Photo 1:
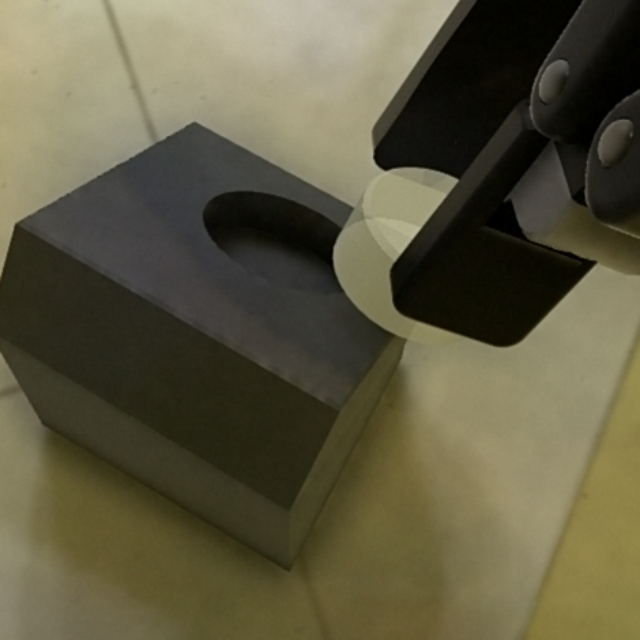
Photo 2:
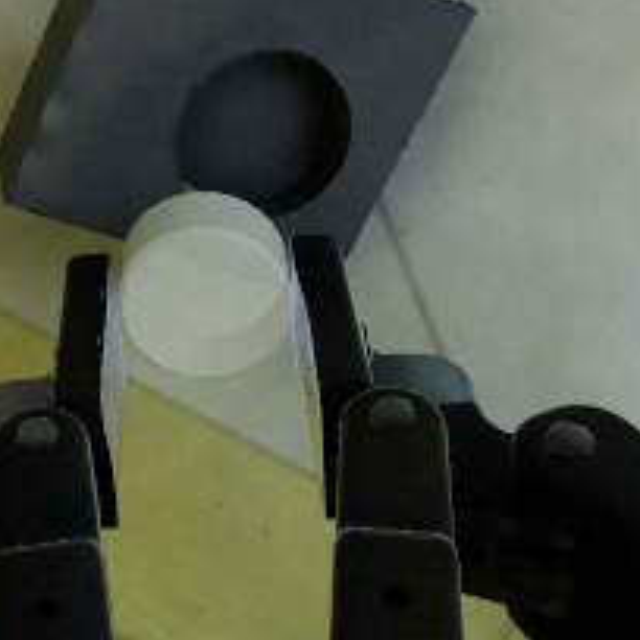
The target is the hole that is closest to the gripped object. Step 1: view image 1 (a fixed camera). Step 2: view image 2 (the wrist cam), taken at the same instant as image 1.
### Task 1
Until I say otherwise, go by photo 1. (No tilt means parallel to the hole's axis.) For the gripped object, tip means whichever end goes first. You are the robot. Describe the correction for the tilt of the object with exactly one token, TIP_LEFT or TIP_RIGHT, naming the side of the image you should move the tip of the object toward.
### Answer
TIP_RIGHT

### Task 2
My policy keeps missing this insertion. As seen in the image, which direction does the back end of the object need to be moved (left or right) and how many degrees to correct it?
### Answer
Left, 4 degrees

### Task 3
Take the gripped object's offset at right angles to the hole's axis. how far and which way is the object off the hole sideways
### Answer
21.5 mm right

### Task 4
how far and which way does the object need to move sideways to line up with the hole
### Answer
21.5 mm left

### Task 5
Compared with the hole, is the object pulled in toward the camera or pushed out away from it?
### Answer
Pulled in

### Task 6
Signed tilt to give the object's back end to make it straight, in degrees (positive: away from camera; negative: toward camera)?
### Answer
+13°

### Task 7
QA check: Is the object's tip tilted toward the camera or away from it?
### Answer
The tip is tilted 13° away from the camera.

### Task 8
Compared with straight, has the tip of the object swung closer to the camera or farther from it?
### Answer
farther
